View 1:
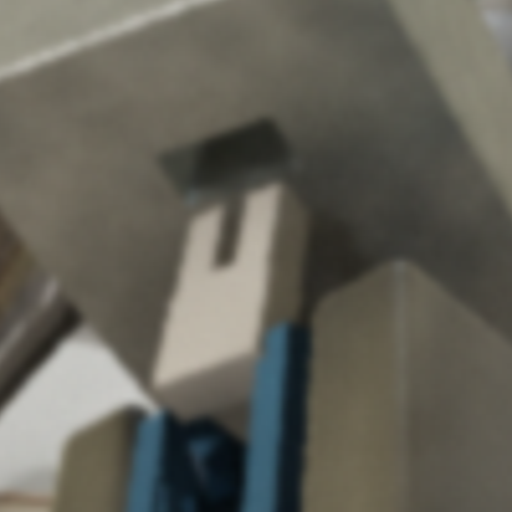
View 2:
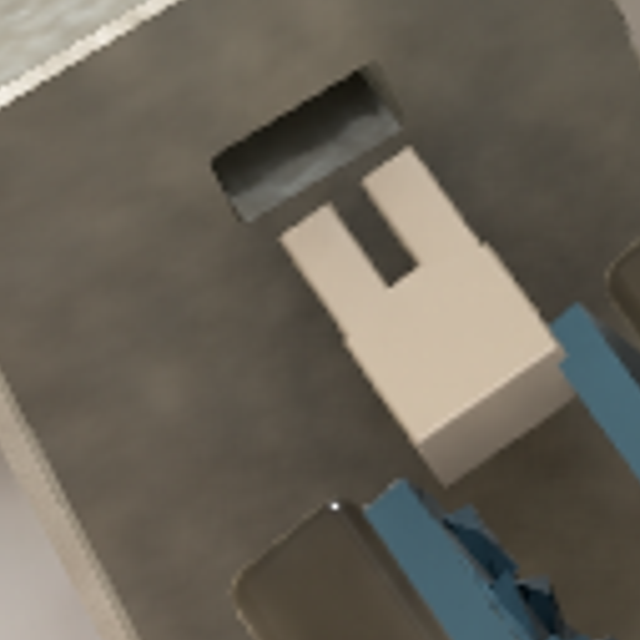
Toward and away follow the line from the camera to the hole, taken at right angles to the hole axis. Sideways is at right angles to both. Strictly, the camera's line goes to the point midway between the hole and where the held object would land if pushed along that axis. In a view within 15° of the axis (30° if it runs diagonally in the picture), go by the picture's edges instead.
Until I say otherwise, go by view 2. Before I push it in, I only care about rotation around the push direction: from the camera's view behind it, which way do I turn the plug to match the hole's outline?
Clockwise

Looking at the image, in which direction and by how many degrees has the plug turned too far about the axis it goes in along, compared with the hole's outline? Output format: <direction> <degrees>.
counterclockwise 5.9

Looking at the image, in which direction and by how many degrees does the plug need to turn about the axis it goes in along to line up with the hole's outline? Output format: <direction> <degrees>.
clockwise 5.9

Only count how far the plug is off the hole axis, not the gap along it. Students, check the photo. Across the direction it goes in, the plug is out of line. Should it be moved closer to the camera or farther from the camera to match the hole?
Closer

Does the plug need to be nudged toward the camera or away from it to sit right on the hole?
Toward it
